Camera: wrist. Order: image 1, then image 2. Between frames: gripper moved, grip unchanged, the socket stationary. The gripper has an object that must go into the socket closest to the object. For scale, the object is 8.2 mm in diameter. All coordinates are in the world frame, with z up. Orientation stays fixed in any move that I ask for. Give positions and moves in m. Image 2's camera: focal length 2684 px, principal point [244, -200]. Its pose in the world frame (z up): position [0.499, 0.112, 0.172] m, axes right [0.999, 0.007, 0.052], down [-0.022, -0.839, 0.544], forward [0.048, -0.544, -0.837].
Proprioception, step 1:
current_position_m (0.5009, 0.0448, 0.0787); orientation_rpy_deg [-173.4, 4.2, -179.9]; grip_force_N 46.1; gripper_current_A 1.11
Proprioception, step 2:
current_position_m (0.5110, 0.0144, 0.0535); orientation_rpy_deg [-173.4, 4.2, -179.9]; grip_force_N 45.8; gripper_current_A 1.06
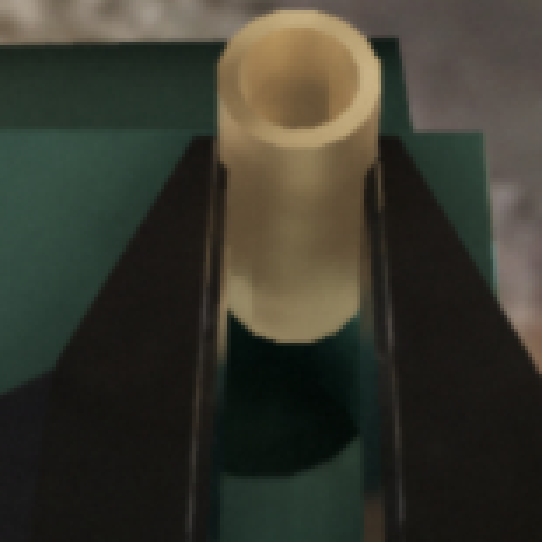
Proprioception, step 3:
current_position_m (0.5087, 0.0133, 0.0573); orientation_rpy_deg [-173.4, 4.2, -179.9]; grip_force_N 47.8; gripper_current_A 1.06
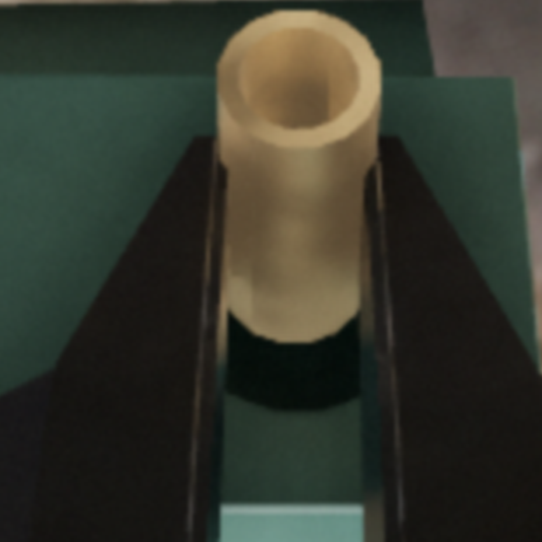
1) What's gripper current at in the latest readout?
1.06 A
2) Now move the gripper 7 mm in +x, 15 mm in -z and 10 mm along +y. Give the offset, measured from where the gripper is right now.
(0.0070, 0.0100, -0.0150)
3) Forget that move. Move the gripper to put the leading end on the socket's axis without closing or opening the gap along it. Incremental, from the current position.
(0.0002, 0.0000, 0.0001)
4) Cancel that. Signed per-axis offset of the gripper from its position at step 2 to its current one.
(-0.0023, -0.0011, 0.0038)
